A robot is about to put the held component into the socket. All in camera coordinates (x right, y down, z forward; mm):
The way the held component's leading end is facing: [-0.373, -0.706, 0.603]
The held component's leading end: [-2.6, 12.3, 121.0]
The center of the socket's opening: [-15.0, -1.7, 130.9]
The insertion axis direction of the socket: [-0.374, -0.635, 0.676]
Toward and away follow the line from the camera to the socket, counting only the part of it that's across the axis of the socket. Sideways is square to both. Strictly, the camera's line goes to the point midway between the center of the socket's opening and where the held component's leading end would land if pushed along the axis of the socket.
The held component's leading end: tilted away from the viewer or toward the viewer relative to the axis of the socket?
Toward
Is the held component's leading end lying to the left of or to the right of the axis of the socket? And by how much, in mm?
4.0 mm right
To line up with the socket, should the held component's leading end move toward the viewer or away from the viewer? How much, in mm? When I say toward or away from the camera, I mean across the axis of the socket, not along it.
4.7 mm toward
